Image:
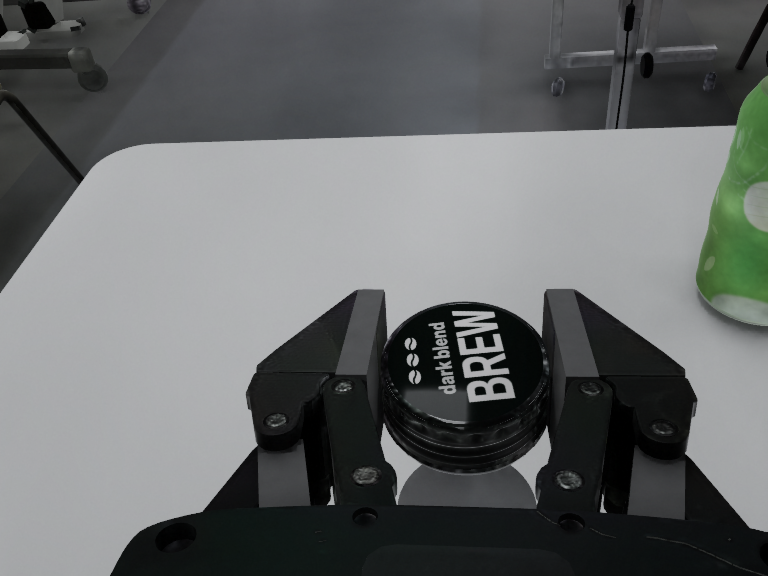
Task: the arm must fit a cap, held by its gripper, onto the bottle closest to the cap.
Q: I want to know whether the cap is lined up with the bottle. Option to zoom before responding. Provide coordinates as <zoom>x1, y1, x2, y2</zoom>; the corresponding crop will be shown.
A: <zoom>320, 226, 670, 576</zoom>
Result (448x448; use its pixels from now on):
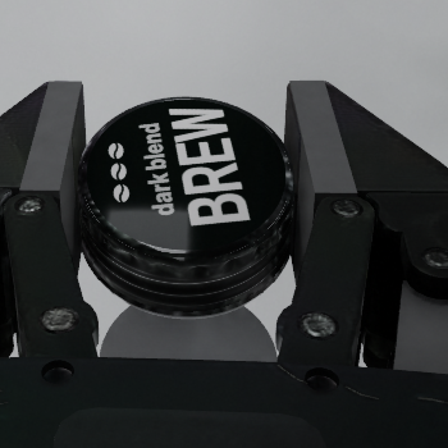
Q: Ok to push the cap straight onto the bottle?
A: No. Tilt the cap's tail end 3° away from the camera, pivoting on its bottom. Shift the cap 12.1 mm towards the camera. Then slide it straight on.
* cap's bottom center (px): [185, 232]
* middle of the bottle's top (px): [187, 360]
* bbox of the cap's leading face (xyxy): [81, 155, 290, 323]
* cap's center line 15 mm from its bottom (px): [184, 179]
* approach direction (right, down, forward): [0.09, 0.76, 0.65]
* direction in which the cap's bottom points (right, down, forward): [0.08, 0.72, 0.69]
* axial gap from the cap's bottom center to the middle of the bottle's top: 22.7 mm
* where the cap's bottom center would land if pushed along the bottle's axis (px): [187, 307]
